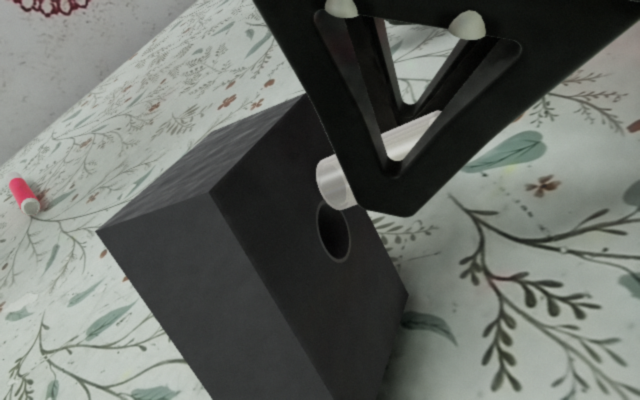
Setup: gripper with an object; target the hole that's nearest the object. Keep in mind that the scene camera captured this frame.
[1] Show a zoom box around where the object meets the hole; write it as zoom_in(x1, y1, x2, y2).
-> zoom_in(230, 20, 490, 280)
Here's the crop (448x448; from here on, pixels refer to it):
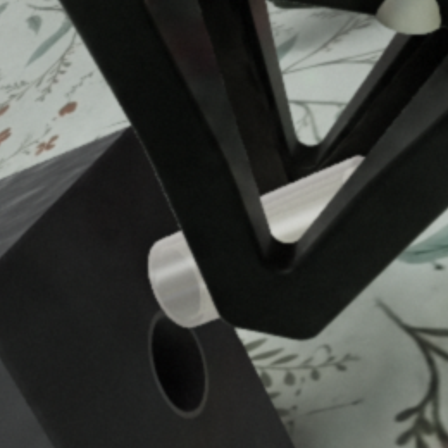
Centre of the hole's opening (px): x=179, y=362
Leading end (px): x=177, y=283
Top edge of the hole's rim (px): x=165, y=314
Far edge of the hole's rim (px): x=201, y=354
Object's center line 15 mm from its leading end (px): x=253, y=252
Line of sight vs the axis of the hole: 62 degrees
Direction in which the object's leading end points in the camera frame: [-0.78, 0.30, 0.55]
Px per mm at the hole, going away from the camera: 2.9
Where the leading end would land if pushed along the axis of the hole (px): x=161, y=288
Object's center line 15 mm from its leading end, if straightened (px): x=258, y=257

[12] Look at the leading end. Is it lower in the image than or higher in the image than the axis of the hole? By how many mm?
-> 12.5 mm higher

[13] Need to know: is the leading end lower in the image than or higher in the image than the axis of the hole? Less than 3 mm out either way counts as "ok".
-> Higher

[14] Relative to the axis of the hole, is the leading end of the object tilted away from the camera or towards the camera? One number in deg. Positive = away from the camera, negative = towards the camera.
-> 5

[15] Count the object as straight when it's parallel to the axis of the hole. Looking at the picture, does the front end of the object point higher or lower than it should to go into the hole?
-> lower
